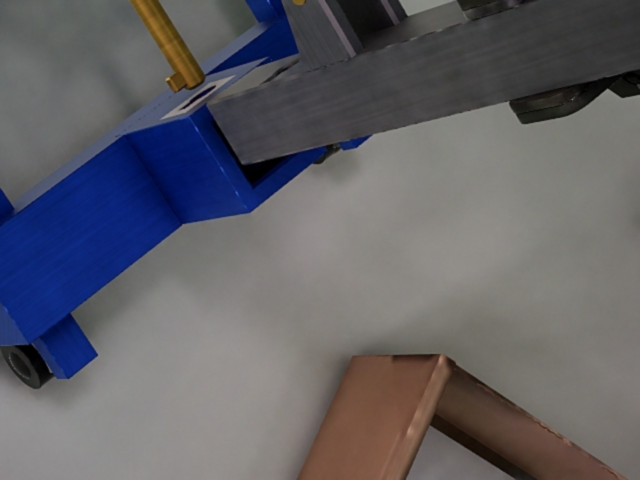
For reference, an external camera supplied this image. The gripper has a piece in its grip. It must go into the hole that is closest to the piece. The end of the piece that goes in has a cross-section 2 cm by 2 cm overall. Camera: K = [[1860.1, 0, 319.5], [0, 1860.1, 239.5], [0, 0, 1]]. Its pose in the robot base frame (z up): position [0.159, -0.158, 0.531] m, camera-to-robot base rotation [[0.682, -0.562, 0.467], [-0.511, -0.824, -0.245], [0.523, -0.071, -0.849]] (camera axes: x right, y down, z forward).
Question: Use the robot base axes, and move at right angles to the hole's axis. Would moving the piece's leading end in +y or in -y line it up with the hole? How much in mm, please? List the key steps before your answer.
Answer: Move down in the image ≈ 5.4 mm, along [-0.35, -0.94, 0.00]
Move away from the camera ≈ 8.5 mm, along [0.94, -0.35, 0.00]
y: 5.4 × -0.94 + 8.5 × -0.35 = -8.1 mm
Answer: 8.1 mm -y

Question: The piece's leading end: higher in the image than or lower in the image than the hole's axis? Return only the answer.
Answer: higher

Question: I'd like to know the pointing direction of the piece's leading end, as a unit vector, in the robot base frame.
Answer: [-0.01, -0.01, -1.00]

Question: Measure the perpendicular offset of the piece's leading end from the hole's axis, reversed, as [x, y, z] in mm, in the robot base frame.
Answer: [6.1, -8.0, 0.0]

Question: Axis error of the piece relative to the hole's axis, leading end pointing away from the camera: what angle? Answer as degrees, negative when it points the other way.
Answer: -1

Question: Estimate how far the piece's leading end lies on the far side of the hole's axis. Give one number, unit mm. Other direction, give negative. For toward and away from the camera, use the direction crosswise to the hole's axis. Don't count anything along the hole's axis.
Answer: -8.5

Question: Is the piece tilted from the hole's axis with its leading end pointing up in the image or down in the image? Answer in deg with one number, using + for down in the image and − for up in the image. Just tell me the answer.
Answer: 1
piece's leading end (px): [249, 116]
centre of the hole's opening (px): [259, 134]
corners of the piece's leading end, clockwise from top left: [203, 104], [256, 66], [293, 128], [242, 167]
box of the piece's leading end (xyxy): [203, 66, 293, 167]
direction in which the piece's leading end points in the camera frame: [-0.53, 0.09, 0.85]
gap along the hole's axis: 11.1 mm
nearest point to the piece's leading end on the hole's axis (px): [279, 129]
